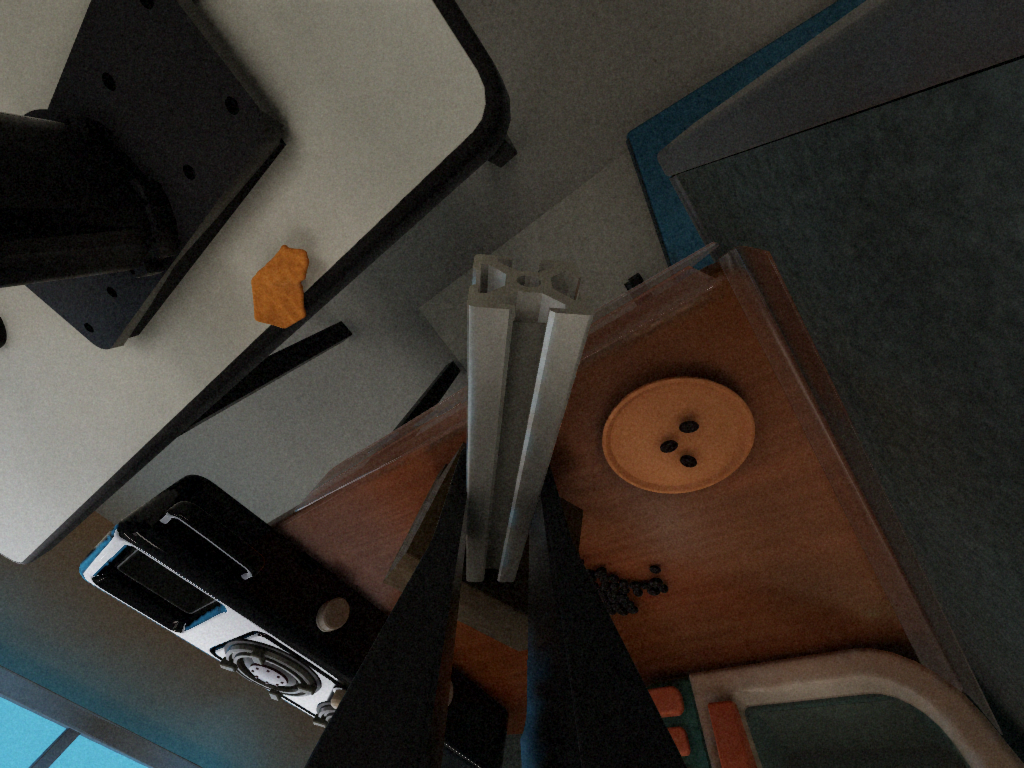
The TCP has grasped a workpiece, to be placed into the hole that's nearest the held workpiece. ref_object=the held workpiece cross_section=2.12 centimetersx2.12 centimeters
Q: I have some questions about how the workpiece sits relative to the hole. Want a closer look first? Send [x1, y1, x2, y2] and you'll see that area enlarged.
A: [460, 430, 710, 680]
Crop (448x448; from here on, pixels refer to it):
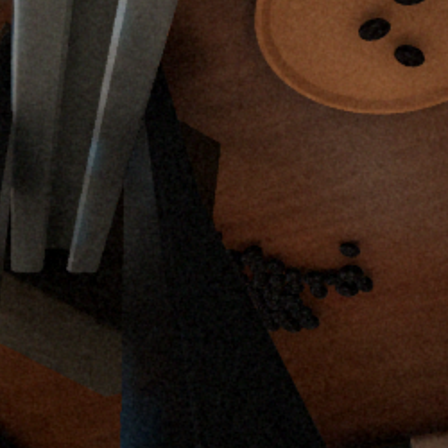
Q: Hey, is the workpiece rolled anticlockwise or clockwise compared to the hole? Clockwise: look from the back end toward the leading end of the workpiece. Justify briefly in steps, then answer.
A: Across its leading end, its midline runs from [13, 225] to [97, 226]
Matched to the hole, that would run from [16, 212] to [95, 239]
So it's rolled about 17° anticlockwise
Final answer: Anticlockwise
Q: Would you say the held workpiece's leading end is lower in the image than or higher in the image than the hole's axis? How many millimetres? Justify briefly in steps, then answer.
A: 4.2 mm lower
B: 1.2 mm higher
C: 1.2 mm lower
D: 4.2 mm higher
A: Leading end at [55, 225], hole at [54, 217]
Gap along the axis ≈ 6.0 mm
Pushed straight in, it lands at [46, 232]
Its miss has a component of 17.0 px toward the bottom of the picture
Scale that way ≈ 4.08 px/mm
Offset = 17.0 / 4.08 = 4.2 mm
Final answer: A
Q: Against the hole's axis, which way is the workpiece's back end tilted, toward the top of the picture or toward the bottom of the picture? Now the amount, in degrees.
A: Up, 2°
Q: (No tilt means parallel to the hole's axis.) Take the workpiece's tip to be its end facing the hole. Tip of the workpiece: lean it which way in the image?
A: Left
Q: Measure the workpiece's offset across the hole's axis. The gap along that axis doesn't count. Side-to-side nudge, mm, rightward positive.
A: 2.1 mm
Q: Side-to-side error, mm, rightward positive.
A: -2.1 mm
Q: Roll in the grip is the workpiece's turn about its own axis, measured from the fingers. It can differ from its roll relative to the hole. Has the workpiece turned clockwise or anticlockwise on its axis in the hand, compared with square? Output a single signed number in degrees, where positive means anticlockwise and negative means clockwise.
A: 0
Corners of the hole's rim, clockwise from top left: [32, 159], [101, 196], [78, 280], [2, 239]
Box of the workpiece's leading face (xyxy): [10, 182, 98, 272]
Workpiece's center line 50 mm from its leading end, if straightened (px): [157, 150]
